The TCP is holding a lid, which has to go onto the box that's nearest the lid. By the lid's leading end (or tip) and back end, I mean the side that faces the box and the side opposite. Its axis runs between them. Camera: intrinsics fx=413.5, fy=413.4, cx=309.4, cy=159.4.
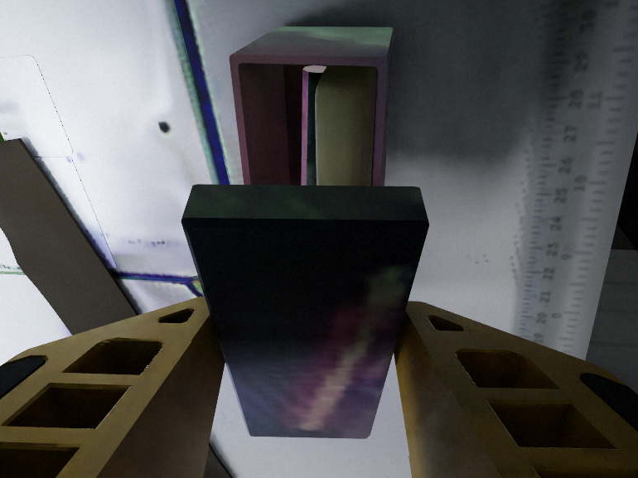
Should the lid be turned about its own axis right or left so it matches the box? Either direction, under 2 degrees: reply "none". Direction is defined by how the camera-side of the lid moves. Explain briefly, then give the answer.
Across its leading end, its midline runs from [230, 332] to [385, 335]
Matched to the box, that would run from [231, 334] to [386, 333]
So it's rolled about 3° right
So: left
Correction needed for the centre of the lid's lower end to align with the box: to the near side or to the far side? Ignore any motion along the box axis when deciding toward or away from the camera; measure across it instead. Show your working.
Leading end at [308, 333], box at [312, 242]
Gap along the axis ≈ 15.6 mm
Pushed straight on, it lands at [320, 286]
Its miss has a component of 39.0 px to the far side
Scale that way ≈ 2.9 px/mm
Offset = 39.0 / 2.9 = 13.4 mm
So: near side
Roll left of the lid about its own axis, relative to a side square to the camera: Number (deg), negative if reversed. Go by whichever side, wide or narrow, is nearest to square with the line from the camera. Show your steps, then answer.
Across its leading end, its midline runs from [230, 332] to [385, 335]
Square to the camera, that would run from [230, 331] to [385, 335]
So it's rolled about 1° left
So: +1
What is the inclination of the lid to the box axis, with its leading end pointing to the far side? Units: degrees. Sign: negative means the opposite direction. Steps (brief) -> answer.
Leading end at [308, 333]
10 mm back along its center line: [306, 378]
If it were straight, that would be at [297, 371]
The difference has a component of 5.5 px to the far side
At about 2.91 px/mm, that's 5.5 / 2.91 = 1.9 mm
Its back end leans asin(1.9 / 10) = 11° that way, so its leading end points to the near side
So: -11
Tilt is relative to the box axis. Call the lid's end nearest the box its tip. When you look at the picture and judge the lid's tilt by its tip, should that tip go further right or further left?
The tip should go further right.
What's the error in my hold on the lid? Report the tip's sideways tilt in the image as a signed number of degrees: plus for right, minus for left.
-13°
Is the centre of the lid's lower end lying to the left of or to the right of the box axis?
right
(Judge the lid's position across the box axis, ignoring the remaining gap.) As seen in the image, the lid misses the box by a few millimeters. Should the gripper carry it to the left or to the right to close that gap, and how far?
To the left, 5.3 mm
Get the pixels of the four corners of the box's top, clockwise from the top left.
[231, 57], [387, 60], [369, 374], [265, 356]
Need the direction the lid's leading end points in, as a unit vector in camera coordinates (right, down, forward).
[0.02, -0.65, 0.76]
